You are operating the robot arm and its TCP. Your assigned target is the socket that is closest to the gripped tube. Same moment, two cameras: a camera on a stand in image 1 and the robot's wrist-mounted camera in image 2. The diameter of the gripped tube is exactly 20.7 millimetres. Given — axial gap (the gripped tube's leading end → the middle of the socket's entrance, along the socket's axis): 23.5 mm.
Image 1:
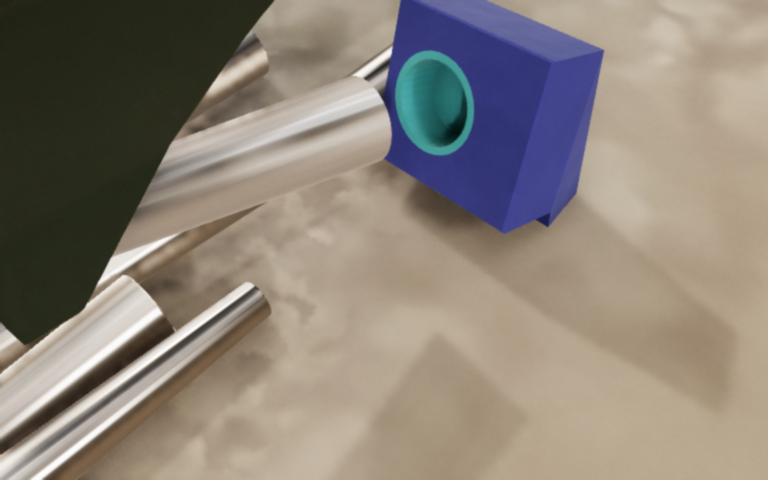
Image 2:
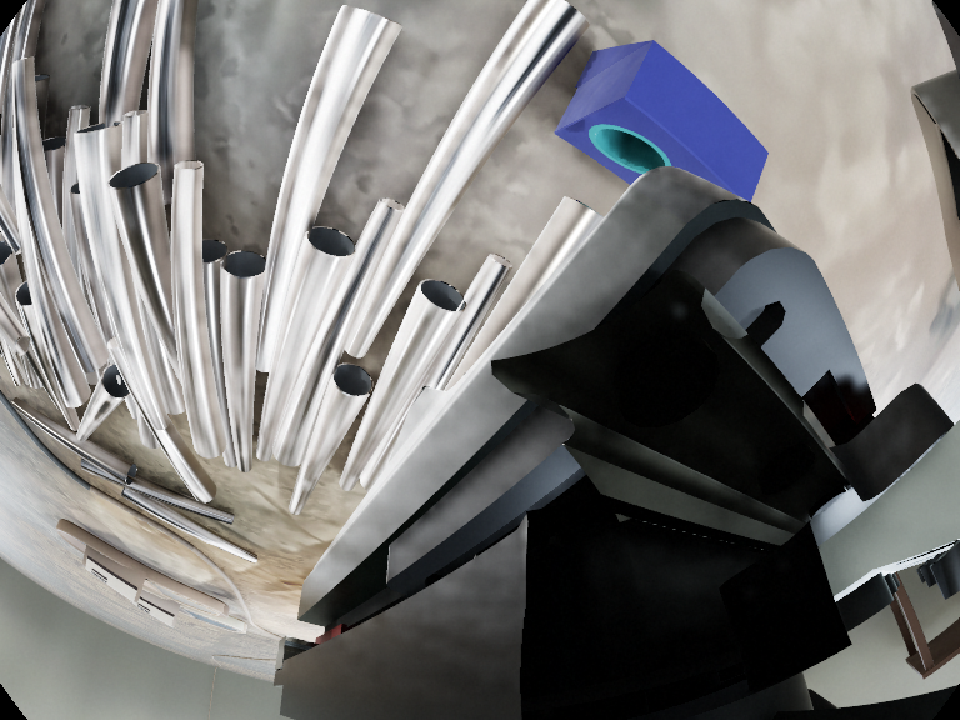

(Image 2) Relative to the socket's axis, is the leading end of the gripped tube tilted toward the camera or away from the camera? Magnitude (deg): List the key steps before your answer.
If it were straight, the gripped tube would be seen about 76° from end-on
It's seen about 82° from end-on
Its rear end leans 82 - 76 = 6° away from the camera, so its leading end points toward the camera
=> 6° toward
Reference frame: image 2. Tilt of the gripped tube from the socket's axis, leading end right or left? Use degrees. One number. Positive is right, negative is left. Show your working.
Leading end at [595, 217]
10 mm back along its center line: [576, 245]
If it were straight, that would be at [580, 247]
The difference has a component of 4.7 px left
At about 3.57 px/mm, that's 4.7 / 3.57 = 1.3 mm
Its rear end leans asin(1.3 / 10) = 7° that way, so its leading end points right
=> 7
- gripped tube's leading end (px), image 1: [364, 119]
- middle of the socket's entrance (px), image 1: [432, 103]
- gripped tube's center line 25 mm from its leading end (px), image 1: [274, 151]
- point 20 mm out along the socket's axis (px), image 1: [377, 118]
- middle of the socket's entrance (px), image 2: [629, 151]
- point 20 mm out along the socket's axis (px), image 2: [602, 207]
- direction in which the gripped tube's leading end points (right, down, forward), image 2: [0.53, -0.78, -0.32]
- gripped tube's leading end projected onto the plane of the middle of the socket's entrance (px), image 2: [628, 150]
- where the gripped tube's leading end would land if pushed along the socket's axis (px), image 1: [431, 102]
